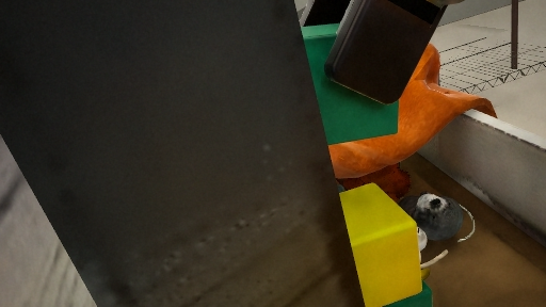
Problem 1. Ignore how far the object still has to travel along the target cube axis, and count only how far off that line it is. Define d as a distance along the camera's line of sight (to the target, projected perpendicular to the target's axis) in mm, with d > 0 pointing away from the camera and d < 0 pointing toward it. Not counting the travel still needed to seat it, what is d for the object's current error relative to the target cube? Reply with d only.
3

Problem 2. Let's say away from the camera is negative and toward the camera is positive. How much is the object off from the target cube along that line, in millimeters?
-3 mm

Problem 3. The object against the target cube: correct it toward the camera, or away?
toward the camera

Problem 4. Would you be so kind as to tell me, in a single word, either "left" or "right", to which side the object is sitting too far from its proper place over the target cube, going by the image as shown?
left

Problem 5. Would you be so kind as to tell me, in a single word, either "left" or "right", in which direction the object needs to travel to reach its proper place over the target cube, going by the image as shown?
right

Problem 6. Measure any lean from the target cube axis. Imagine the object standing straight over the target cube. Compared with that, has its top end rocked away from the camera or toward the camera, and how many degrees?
Away from the camera, 5.1 degrees.

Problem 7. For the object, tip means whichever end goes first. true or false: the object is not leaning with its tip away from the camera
true

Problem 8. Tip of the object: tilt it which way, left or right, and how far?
8.1° to the right
